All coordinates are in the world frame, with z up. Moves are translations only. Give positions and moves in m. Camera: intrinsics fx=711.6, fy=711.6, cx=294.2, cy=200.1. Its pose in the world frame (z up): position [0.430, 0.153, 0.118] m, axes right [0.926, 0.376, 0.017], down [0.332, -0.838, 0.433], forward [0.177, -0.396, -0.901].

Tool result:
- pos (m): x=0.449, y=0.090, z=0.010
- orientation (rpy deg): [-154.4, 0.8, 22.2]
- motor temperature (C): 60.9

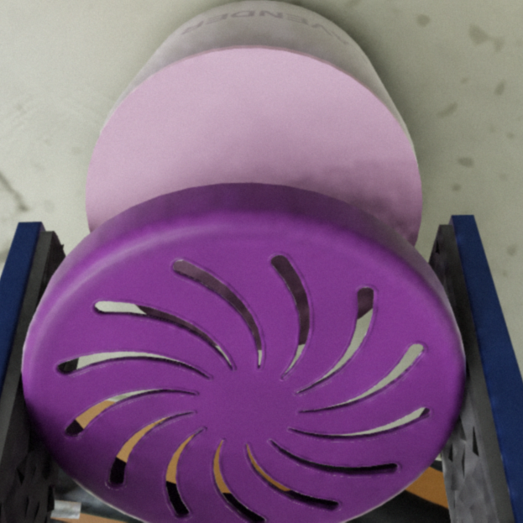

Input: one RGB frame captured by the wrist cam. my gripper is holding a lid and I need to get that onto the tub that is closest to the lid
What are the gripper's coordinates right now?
x=0.449, y=0.090, z=0.010
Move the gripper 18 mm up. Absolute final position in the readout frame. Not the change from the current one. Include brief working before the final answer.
Now at x=0.449, y=0.090, z=0.010
Move by x=0.000, y=0.000, z=0.018
x: 0.449 + 0.000 = 0.449
y: 0.090 + 0.000 = 0.090
z: 0.010 + 0.018 = 0.028
Answer: x=0.449, y=0.090, z=0.028
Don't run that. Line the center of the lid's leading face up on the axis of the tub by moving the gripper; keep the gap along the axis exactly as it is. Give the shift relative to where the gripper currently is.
x=-0.005, y=0.013, z=0.000
